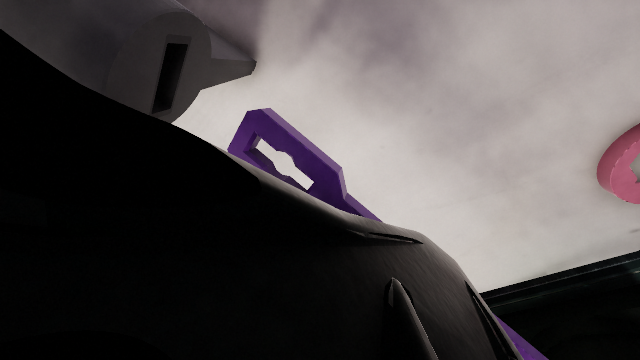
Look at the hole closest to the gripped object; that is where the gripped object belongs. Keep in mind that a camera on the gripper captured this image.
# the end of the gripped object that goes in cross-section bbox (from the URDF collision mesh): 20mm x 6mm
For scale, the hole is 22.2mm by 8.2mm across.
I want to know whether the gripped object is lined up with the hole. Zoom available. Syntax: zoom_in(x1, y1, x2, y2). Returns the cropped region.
zoom_in(70, 0, 400, 330)
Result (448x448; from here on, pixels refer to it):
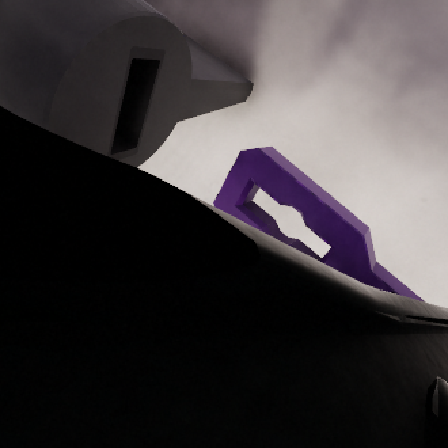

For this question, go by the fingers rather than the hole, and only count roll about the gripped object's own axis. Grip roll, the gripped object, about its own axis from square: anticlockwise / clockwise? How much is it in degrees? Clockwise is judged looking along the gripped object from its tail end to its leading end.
Clockwise, 1 deg

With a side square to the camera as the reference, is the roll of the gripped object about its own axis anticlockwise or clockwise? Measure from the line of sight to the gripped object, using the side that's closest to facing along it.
Anticlockwise

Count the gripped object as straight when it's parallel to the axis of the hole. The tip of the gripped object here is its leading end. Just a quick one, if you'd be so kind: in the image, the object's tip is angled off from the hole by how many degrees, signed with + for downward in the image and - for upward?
-6°

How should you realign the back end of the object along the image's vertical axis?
Tilt it up

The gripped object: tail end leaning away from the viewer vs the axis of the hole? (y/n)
No

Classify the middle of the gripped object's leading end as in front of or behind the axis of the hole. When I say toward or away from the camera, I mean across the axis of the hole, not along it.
In front

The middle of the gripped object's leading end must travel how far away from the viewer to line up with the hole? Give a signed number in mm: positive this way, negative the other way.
3.9
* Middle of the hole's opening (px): (134, 108)
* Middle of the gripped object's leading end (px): (233, 176)
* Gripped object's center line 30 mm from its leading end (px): (339, 263)
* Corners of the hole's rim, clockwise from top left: (132, 58), (160, 60), (136, 147), (110, 155)
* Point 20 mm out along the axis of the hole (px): (215, 162)
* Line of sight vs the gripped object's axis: 68 deg
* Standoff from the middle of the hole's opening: 25.7 mm
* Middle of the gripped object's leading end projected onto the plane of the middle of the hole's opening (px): (123, 103)
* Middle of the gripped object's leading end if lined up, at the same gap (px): (237, 177)
